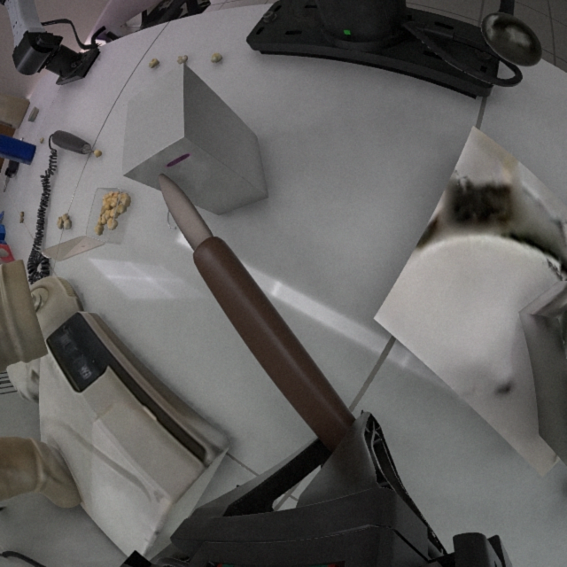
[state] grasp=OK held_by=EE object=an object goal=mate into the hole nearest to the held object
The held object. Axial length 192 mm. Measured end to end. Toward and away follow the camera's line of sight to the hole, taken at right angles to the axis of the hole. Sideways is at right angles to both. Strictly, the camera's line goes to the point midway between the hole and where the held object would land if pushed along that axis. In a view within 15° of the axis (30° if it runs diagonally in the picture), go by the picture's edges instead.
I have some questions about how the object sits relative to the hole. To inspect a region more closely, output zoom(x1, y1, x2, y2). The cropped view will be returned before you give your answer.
zoom(70, 120, 220, 270)
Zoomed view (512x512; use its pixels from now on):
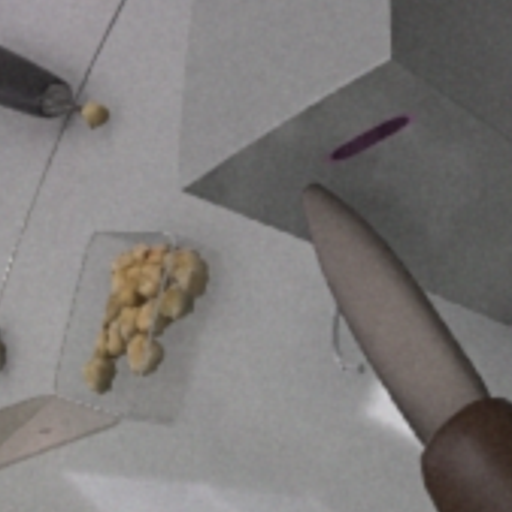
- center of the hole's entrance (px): [368, 138]
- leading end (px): [307, 187]
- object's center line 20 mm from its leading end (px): [372, 291]
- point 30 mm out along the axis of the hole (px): [382, 335]
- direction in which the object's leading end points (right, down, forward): [-0.58, -0.81, 0.04]
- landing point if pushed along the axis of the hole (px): [306, 161]
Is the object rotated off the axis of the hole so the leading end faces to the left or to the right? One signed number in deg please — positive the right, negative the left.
-24
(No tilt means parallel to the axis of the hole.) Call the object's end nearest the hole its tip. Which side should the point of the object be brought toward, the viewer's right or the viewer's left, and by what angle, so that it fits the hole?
The viewer's right, 24°
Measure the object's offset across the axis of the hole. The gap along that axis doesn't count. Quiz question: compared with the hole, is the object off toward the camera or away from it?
Away from it
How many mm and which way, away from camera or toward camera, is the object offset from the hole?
4.5 mm away from the camera.
